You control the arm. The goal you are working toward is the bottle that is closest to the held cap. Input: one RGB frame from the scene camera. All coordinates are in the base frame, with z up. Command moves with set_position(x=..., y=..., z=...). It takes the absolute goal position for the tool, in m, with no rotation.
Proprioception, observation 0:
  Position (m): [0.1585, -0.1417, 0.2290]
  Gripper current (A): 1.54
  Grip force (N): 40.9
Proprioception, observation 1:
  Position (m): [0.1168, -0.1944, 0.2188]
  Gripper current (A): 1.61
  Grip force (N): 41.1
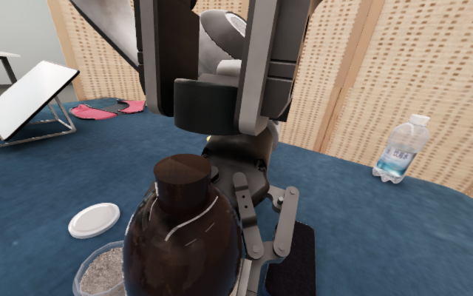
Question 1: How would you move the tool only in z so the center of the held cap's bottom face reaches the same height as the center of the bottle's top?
set_position(x=0.1168, y=-0.1944, z=0.1992)
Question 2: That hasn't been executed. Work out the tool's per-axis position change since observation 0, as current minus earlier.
[-0.0417, -0.0527, -0.0102]
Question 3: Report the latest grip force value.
41.1 N
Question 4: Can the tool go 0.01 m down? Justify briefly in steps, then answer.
Now at [0.1168, -0.1944, 0.2188]
Move by [0.0000, 0.0000, -0.0100]
x: 0.1168 + 0.0000 = 0.1168
y: -0.1944 + 0.0000 = -0.1944
z: 0.2188 - 0.0100 = 0.2088
Answer: set_position(x=0.1168, y=-0.1944, z=0.2088)
